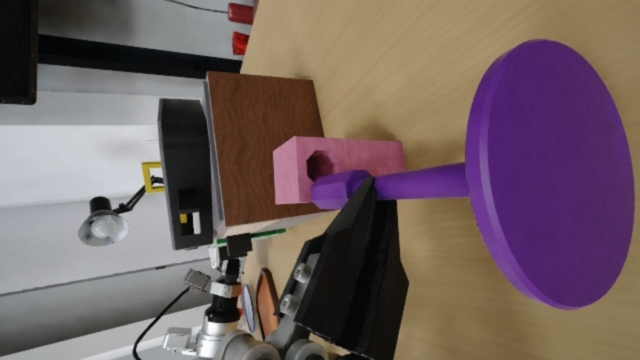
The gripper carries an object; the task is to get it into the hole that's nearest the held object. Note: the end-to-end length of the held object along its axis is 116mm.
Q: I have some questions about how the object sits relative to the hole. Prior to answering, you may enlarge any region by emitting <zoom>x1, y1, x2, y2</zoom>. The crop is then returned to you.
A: <zoom>280, 110, 420, 250</zoom>
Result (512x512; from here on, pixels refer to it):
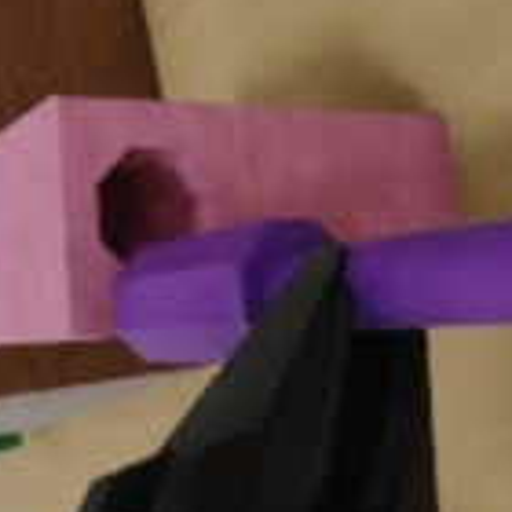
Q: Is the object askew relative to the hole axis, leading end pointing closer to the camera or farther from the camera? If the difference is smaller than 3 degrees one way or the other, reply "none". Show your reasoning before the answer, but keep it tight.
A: If it were straight, the object would be seen about 27° from end-on
It's seen about 25° from end-on
Its rear end leans 27 - 25 = 2° closer to the camera, so its leading end points farther from the camera
Answer: none
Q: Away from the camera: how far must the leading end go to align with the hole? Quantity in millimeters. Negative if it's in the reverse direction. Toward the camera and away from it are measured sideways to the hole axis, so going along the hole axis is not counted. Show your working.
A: Leading end at (162, 303), hole at (158, 212)
Gap along the axis ≈ 2.7 mm
Pushed straight in, it lands at (155, 304)
Its miss has a component of 24.5 px closer to the camera
Scale that way ≈ 5.47 px/mm
Offset = 24.5 / 5.47 = 4.5 mm
Answer: 4.5
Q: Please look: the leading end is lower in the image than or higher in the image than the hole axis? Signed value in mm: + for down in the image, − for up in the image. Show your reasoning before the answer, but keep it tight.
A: Leading end at (162, 303), hole at (158, 212)
Gap along the axis ≈ 2.7 mm
Pushed straight in, it lands at (155, 304)
Its miss has a component of 88.4 px down in the image
Scale that way ≈ 6.14 px/mm
Offset = 88.4 / 6.14 = 14.4 mm
Answer: 14.4
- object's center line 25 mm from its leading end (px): (240, 296)
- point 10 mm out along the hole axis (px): (187, 203)
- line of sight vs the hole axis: 28 degrees
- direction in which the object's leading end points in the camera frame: [-0.41, 0.08, 0.91]
